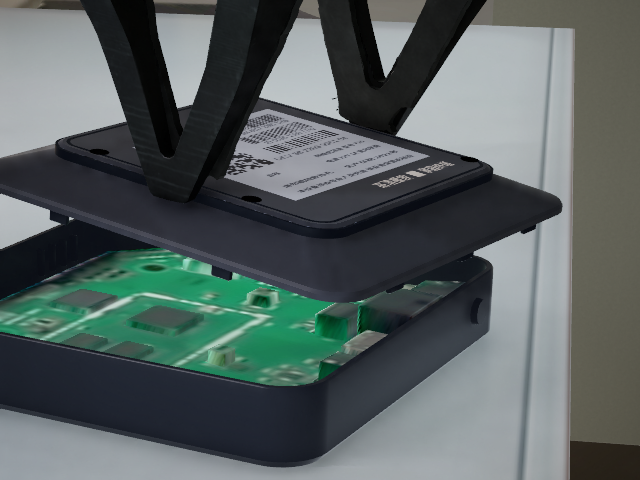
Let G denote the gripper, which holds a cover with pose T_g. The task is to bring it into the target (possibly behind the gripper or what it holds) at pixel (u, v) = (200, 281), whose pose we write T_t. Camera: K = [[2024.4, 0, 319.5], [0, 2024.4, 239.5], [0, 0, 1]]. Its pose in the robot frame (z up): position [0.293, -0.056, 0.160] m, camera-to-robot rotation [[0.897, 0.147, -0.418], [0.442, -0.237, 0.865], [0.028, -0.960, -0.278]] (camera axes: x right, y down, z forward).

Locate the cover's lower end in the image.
[273, 202]
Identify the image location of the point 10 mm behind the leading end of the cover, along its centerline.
[278, 163]
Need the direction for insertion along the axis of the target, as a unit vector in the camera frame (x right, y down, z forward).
[-0.03, 0.96, 0.28]
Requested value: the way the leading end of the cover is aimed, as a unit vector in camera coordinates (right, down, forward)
[-0.12, 0.94, 0.32]
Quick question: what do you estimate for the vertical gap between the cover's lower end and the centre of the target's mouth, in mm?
16 mm
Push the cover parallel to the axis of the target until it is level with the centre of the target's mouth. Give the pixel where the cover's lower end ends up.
[272, 265]
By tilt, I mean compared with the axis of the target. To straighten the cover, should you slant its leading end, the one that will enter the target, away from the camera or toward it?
toward
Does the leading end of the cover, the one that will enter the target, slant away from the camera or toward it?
away
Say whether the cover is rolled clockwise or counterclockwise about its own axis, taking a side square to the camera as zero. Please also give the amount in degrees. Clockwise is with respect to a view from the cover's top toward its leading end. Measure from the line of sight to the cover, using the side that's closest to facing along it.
Clockwise, 33°
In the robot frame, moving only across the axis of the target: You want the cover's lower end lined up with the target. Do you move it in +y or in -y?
-y
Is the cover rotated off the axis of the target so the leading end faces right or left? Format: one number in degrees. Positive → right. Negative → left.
-5
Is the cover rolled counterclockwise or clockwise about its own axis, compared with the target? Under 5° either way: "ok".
Clockwise
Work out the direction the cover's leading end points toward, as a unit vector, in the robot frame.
[-0.10, 0.00, -1.00]
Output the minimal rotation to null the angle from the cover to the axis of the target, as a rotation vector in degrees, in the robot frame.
[0, -6, 0]
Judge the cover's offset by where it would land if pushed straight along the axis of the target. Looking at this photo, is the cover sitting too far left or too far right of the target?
It's sitting too far right.
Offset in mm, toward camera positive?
-14 mm
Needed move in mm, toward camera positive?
14 mm
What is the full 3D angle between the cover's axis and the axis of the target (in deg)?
6°
